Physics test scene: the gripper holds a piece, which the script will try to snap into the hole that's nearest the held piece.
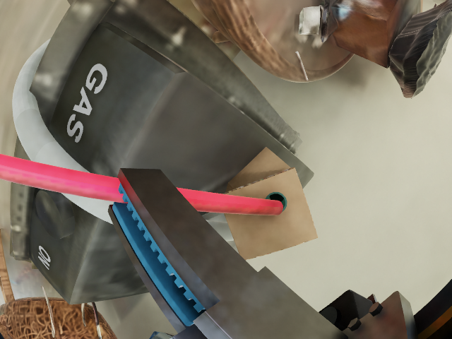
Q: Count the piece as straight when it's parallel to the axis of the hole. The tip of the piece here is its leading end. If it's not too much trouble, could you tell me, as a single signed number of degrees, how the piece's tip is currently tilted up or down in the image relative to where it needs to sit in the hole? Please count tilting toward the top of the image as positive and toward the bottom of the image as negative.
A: -11°

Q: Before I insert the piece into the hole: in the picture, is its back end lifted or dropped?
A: Lifted

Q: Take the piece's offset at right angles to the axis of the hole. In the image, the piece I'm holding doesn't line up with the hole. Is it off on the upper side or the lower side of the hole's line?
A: lower

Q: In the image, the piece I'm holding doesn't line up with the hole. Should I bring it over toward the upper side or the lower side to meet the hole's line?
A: upper

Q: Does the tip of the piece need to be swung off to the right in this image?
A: No.

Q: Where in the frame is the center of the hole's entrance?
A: (275, 202)

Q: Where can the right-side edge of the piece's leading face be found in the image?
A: (283, 207)

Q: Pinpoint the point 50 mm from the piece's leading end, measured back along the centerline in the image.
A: (218, 202)

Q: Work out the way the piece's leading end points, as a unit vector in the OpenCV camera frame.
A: [0.74, 0.18, 0.65]

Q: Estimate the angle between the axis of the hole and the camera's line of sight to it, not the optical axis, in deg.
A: 9°

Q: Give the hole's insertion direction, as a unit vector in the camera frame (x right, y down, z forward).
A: [0.26, 0.00, 0.97]

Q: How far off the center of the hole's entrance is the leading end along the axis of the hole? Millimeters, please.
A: Unclear when looking along the axis: probably 0 to 14 mm. A look from the side would help.

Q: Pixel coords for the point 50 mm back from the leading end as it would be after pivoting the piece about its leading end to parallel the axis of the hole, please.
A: (273, 229)
